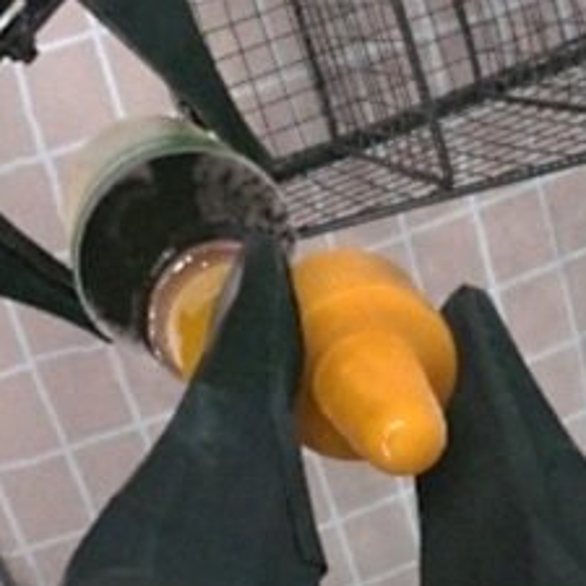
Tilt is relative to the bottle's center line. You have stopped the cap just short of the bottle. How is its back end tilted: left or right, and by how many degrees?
Left, 6°

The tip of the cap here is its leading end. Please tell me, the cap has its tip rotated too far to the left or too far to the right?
Too far to the right.

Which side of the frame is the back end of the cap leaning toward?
Left

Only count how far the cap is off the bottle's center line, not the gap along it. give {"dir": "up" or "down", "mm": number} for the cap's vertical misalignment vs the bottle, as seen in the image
{"dir": "up", "mm": 5.6}

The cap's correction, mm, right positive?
-13.0 mm
